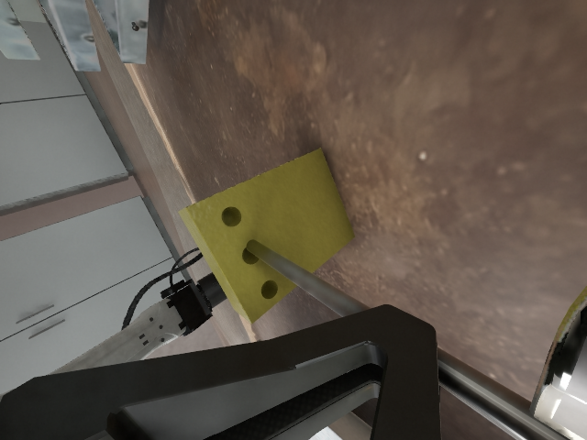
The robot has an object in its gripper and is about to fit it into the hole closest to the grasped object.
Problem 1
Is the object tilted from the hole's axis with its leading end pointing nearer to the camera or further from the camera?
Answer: Nearer

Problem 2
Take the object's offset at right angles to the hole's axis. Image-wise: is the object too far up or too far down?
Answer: Too far up

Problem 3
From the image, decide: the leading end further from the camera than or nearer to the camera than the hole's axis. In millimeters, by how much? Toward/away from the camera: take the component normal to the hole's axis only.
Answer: Nearer, 1.9 mm

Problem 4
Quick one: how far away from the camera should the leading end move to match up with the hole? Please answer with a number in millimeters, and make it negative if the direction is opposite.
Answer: 1.9

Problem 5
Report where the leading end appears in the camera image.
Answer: [251, 245]

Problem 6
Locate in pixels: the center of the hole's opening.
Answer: [251, 254]

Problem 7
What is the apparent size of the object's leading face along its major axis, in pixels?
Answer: 13 px

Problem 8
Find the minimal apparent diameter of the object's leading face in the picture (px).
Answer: 11 px

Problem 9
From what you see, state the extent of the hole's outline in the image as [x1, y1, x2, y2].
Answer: [242, 244, 260, 264]

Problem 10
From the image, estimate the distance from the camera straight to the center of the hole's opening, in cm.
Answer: 13.8 cm

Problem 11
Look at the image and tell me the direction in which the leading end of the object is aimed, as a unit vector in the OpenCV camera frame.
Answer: [-0.59, -0.20, 0.78]

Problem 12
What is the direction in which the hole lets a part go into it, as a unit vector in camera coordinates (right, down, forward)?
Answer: [-0.56, 0.04, 0.83]

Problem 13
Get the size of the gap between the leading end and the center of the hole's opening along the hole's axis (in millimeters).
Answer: 1.5 mm

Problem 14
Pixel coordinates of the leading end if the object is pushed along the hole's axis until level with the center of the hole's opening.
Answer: [250, 244]

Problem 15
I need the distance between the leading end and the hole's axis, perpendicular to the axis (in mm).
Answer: 5.9 mm
